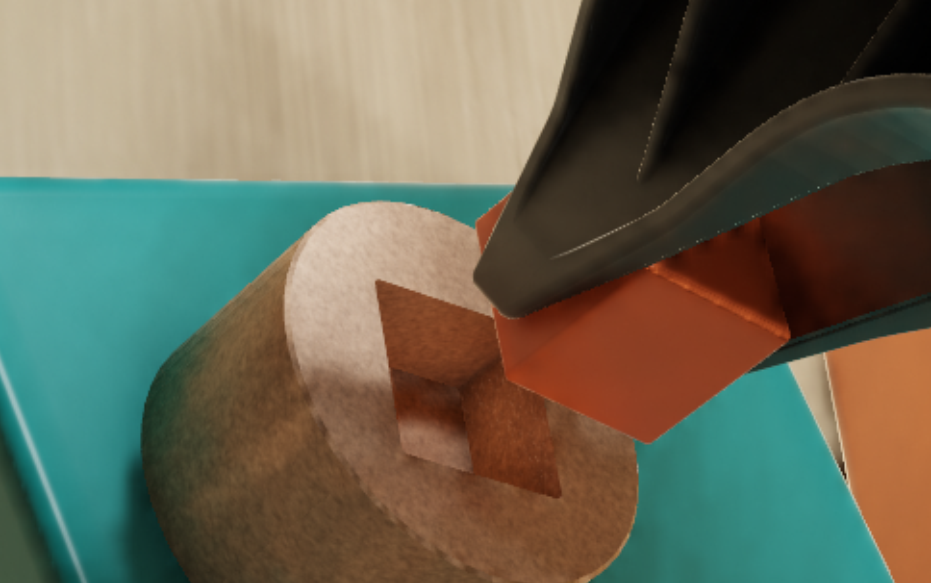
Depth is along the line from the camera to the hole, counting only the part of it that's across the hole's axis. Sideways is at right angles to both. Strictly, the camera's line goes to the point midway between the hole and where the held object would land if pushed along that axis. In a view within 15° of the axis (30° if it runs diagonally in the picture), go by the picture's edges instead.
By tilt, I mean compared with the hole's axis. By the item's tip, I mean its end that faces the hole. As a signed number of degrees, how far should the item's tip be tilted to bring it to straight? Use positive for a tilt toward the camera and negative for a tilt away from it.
-6°
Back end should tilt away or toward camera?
toward
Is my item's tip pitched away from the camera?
No.
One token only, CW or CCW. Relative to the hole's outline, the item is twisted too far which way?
CW
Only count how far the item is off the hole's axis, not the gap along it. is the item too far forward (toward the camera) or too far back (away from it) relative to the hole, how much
too far back, 4.8 mm
